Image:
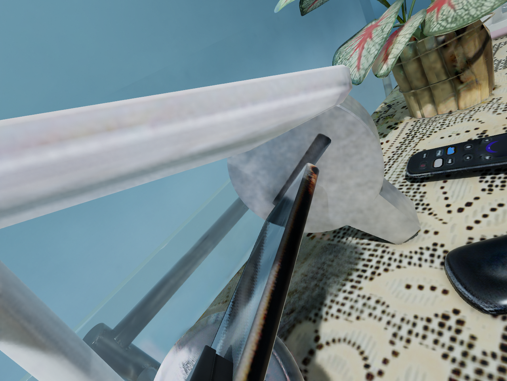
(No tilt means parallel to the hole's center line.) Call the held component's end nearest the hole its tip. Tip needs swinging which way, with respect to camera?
Away from the camera.
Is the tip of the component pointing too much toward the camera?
Yes
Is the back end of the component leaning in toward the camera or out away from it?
away
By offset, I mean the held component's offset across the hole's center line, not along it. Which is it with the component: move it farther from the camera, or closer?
Move it closer to the camera, 11.1 mm.
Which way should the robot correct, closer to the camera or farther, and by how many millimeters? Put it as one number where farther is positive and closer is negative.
-11.1 mm
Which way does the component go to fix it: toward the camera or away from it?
Toward the camera, 11.1 mm.
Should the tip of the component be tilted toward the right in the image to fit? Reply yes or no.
no
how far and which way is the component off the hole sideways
1.7 mm left
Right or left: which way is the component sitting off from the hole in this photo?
left
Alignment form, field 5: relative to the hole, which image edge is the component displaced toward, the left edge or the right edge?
Left edge
